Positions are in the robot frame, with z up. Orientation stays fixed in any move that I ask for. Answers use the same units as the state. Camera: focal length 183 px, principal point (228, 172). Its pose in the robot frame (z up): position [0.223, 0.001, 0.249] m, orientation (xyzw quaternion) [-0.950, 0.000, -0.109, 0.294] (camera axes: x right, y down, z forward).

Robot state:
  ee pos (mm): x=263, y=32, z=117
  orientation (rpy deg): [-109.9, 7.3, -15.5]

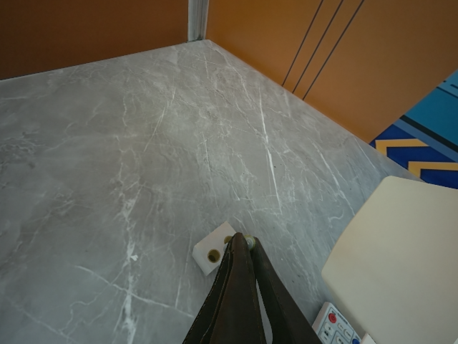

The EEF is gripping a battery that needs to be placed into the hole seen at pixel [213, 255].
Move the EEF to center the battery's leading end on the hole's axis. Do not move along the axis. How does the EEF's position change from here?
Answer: x=-8, y=1, z=0

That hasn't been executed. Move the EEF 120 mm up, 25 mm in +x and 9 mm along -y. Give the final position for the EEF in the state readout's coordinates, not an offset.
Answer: x=288, y=23, z=237
